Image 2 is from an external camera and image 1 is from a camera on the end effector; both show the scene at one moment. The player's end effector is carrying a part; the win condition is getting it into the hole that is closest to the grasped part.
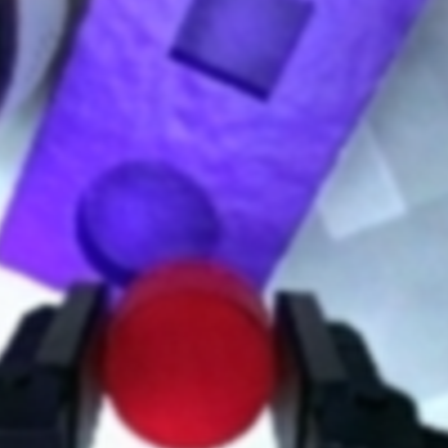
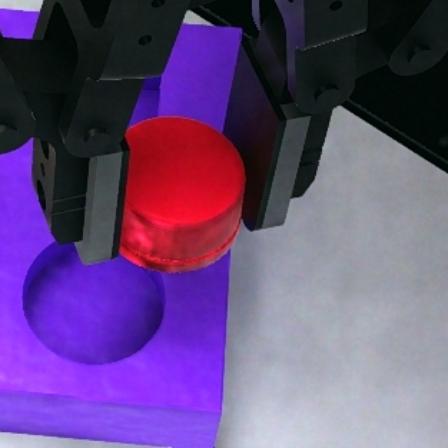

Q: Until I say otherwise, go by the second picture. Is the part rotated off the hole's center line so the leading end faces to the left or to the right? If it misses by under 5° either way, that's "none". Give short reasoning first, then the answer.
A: Leading end at x=169, y=214
10 mm back along its center line: x=173, y=184
If it were straight, that would be at x=172, y=191
The difference has a component of 0.5 px to the right
At about 4.89 px/mm, that's 0.5 / 4.89 = 0.1 mm
Its tail end leans asin(0.1 / 10) = 1° that way, so its leading end points to the left
So: none
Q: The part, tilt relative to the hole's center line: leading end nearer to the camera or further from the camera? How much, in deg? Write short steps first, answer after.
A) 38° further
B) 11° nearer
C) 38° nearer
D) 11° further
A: If it were straight, the part would be seen about 28° from end-on
It's seen about 39° from end-on
Its tail end leans 39 - 28 = 11° further from the camera, so its leading end points nearer to the camera
So: B
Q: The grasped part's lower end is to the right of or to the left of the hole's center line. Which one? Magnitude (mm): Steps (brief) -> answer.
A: Leading end at x=169, y=214, hole at x=94, y=296
Gap along the axis ≈ 37.1 mm
Pushed straight in, it lands at x=158, y=290
Its miss has a component of 63.1 px to the right
Scale that way ≈ 4.44 px/mm
Offset = 63.1 / 4.44 = 14.2 mm
So: right, 14.2 mm
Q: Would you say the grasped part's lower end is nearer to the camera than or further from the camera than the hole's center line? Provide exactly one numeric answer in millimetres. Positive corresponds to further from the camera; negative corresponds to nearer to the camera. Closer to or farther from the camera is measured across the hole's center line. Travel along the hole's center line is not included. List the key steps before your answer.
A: The second picture: leading end at x=169, y=214, hole at x=94, y=296
The first picture: leading end at x=190, y=339, hole at x=145, y=229
Let g be the gap along the axis, d the offset away from the second picture's camera, and s the offset to the right in the second picture
s ≈ 14.2 mm
In the second picture it looks 18.4 mm out along the axis: 0.43 g + 0.9 d - 0.03 s = 18.4
In the first picture it looks 15.9 mm out along the axis: 0.47 g - 0.88 d + 0.1 s = 15.9
Solving: g = 36.9 mm, d = 3.3 mm
So: 3.3
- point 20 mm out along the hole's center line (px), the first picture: x=129, y=273
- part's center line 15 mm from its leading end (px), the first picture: x=188, y=376
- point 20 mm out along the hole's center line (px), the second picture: x=97, y=257
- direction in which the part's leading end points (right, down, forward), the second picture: [-0.03, 0.63, 0.77]
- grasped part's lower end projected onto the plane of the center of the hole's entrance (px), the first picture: x=209, y=245
